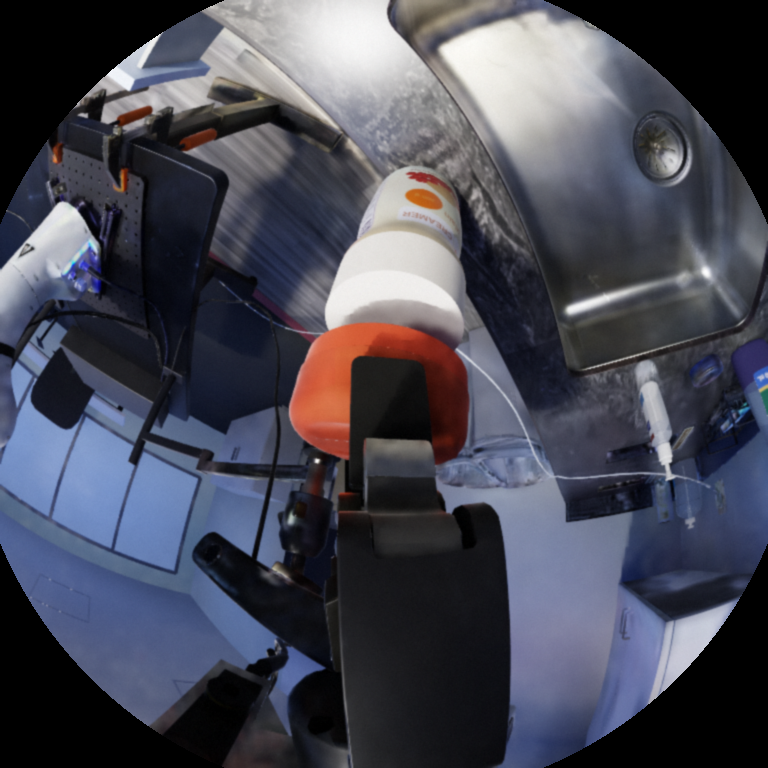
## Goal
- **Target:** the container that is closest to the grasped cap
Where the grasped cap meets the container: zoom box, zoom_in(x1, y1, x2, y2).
zoom_in(270, 160, 560, 450)
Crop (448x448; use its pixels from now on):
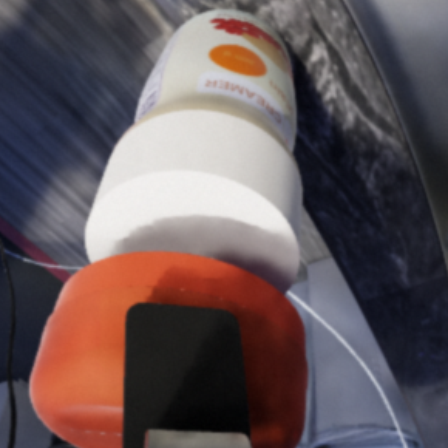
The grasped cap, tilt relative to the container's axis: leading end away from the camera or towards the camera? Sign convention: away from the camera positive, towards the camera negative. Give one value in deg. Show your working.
If it were straight, the grasped cap would be seen about 56° from end-on
It's seen about 60° from end-on
Its tail end leans 60 - 56 = 4° away from the camera, so its leading end points towards the camera
So: -4
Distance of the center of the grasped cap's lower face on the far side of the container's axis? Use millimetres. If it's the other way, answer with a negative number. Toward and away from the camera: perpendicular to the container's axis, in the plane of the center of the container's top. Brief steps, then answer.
Leading end at (179, 333), container at (189, 260)
Gap along the axis ≈ 20.5 mm
Pushed straight on, it lands at (189, 280)
Its miss has a component of 20.1 px away from the camera
Scale that way ≈ 2.17 px/mm
Offset = 20.1 / 2.17 = 9.3 mm
So: 9.3
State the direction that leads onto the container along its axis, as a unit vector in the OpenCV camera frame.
[0.15, -0.83, 0.54]
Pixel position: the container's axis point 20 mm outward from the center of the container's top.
(180, 313)
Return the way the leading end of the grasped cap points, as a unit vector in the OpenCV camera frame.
[0.15, -0.86, 0.48]
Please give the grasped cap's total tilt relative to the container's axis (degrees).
4
